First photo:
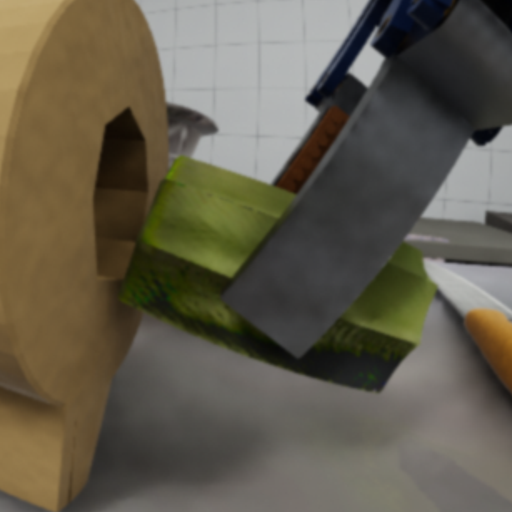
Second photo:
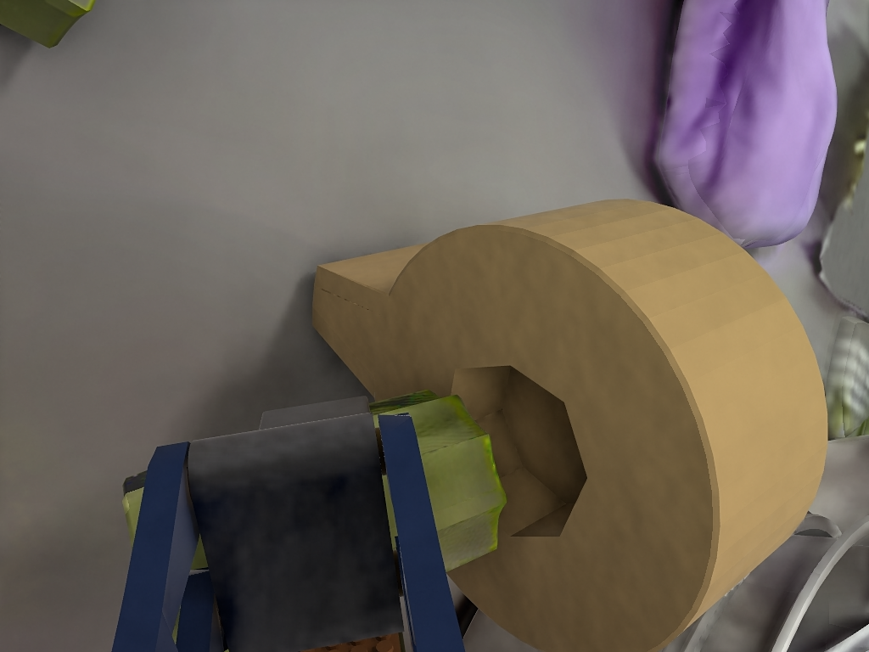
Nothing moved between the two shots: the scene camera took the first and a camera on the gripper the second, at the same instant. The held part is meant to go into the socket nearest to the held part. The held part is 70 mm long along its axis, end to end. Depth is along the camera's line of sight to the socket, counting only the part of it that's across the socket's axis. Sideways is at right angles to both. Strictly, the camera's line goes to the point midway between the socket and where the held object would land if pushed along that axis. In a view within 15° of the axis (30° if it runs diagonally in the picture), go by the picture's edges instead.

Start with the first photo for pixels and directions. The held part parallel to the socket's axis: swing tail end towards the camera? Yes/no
Yes
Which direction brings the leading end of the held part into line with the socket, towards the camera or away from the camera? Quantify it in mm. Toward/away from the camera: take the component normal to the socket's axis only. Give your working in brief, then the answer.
The first photo: leading end at [149, 229], socket at [124, 197]
The second photo: leading end at [466, 464], socket at [508, 449]
Let g be the gap along the axis, d the offset away from the first photo's camera, and s the offset downward in the first photo
s ≈ 7.0 mm
In the first photo it looks 6.8 mm out along the axis: 0.95 g + 0.3 d - 0.01 s = 6.8
In the second photo it looks -0.9 mm across the axis (down is positive): 0.73 d - 0.69 s = -0.9
Solving: g = 5.5 mm, d = 5.4 mm
So: Towards, 5.4 mm
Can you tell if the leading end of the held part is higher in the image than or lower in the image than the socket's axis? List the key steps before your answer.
Leading end at [149, 229], socket at [124, 197]
Gap along the axis ≈ 5.6 mm
Pushed straight in, it lands at [128, 226]
Its miss has a component of 28.5 px down in the image
Scale that way ≈ 4.09 px/mm
Offset = 28.5 / 4.09 = 7.0 mm
So: Lower
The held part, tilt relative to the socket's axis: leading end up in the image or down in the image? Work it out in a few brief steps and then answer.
Leading end at [149, 229]
50 mm back along its center line: [331, 299]
If it were straight, that would be at [352, 246]
The difference has a component of 56.4 px down in the image
At about 4.12 px/mm, that's 56.4 / 4.12 = 13.7 mm
Its tail end leans asin(13.7 / 50) = 16° that way, so its leading end points up in the image
So: Up
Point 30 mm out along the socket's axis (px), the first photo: [252, 208]
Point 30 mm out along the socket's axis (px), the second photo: [403, 498]
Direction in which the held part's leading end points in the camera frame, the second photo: [0.90, -0.23, 0.37]
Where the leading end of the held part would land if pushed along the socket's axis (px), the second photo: [484, 456]
